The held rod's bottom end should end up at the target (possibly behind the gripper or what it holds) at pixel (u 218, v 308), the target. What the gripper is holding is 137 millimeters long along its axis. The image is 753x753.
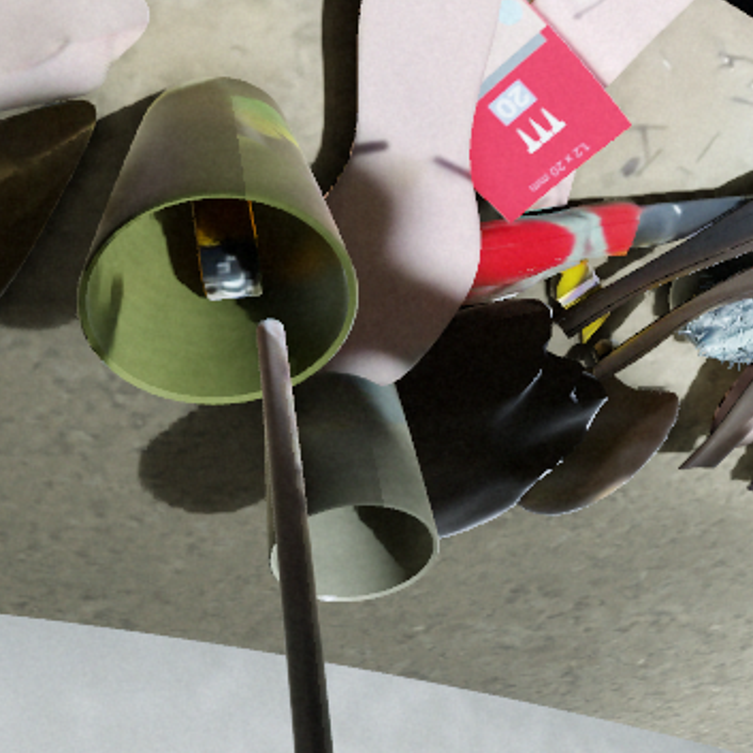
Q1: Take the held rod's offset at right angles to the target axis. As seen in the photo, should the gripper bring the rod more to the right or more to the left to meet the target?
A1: It should bring it more to the left.

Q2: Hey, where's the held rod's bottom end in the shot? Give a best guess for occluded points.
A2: (269, 326)

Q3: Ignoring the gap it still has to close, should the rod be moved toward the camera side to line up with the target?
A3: No

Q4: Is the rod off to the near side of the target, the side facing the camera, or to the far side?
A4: near

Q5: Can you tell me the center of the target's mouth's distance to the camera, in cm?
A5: 21.3 cm

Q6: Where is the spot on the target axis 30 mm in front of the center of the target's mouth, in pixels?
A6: (220, 378)

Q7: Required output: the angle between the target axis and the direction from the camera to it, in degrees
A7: 36°

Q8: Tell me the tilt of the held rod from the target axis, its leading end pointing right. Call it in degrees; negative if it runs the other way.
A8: 0

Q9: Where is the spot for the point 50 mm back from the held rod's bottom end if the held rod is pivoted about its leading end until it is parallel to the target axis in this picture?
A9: (285, 485)

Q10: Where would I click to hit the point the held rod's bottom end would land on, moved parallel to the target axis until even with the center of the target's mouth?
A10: (262, 263)

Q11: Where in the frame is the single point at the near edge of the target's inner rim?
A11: (207, 197)

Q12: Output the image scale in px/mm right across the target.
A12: 3.8
